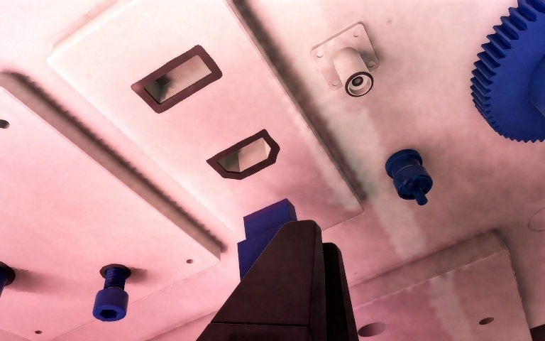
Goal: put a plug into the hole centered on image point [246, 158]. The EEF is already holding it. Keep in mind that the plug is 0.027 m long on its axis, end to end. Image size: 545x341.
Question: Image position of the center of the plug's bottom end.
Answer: [270, 213]
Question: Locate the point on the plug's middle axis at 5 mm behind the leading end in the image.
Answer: [272, 225]
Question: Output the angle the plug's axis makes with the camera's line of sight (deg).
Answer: 55.0 degrees
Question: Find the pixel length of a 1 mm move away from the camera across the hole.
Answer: 2.1
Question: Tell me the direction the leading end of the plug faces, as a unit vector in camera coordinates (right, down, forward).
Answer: [-0.13, -0.75, 0.65]
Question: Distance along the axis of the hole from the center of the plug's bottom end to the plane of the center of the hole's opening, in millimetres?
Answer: 16 mm
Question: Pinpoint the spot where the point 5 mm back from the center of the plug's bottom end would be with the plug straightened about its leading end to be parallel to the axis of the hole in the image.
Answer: [272, 224]
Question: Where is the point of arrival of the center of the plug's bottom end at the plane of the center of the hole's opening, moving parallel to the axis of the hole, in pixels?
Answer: [264, 181]
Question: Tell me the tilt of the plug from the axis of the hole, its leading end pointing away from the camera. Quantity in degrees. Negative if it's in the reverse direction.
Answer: -5.2
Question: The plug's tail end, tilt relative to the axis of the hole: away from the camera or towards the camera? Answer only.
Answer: away
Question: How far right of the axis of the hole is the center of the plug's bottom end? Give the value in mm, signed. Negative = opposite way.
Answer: 5
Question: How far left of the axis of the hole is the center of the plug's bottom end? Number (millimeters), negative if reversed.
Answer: -5
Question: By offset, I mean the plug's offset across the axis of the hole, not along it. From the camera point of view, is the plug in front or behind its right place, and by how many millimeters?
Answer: Behind, 12 mm
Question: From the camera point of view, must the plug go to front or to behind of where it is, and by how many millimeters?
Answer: To front, 12 mm
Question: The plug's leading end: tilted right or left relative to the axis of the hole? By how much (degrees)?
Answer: right, 0.9 degrees
